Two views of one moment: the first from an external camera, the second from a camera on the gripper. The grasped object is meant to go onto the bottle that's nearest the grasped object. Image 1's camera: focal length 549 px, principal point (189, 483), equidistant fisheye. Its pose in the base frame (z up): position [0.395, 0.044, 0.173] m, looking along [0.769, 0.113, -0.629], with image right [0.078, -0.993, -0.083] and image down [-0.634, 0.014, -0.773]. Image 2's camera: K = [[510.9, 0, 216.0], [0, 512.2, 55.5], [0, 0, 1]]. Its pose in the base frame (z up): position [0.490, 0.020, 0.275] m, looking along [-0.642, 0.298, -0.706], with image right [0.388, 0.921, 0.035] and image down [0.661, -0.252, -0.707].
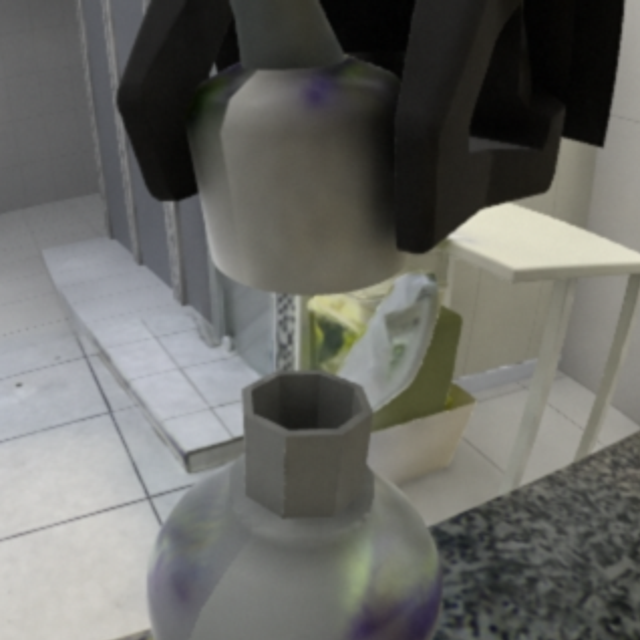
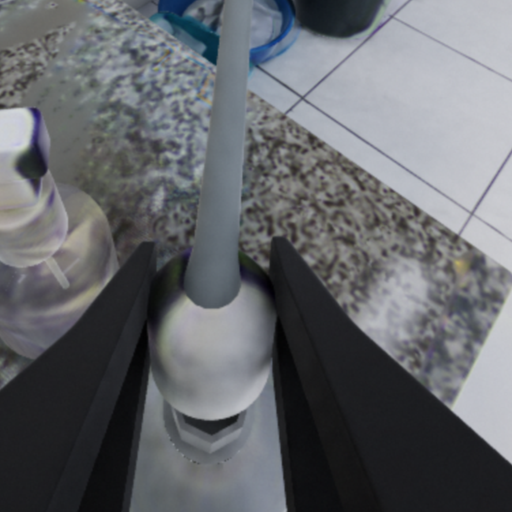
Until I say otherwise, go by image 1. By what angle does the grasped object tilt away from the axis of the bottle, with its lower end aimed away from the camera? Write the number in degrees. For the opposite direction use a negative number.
14
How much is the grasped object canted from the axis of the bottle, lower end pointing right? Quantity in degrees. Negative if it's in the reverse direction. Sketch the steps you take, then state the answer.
Lower end at (311, 240)
20 mm back along its center line: (297, 84)
If it were straight, that would be at (307, 80)
The difference has a component of 10.0 px left
At about 9.14 px/mm, that's 10.0 / 9.14 = 1.1 mm
Its upper end leans asin(1.1 / 20) = 3° that way, so its lower end points right
Answer: 3
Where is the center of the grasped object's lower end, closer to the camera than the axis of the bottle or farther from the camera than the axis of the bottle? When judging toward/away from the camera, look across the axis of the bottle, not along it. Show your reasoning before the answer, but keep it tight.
Lower end at (311, 240), bottle at (306, 399)
Gap along the axis ≈ 24.2 mm
Pushed straight on, it lands at (307, 406)
Its miss has a component of 6.3 px closer to the camera
Scale that way ≈ 3.53 px/mm
Offset = 6.3 / 3.53 = 1.8 mm
Answer: closer
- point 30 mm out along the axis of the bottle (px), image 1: (309, 193)
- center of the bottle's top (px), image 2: (210, 391)
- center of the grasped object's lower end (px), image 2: (210, 353)
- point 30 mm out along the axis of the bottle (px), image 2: (214, 353)
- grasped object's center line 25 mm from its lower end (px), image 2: (212, 276)
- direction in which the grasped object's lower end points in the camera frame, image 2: [-0.02, 0.86, 0.51]
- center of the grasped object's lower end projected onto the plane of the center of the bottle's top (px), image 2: (207, 382)
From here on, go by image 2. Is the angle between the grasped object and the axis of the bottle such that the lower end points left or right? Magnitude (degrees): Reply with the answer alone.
1 deg right
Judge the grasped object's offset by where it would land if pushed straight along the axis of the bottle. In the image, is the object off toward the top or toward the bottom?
Top
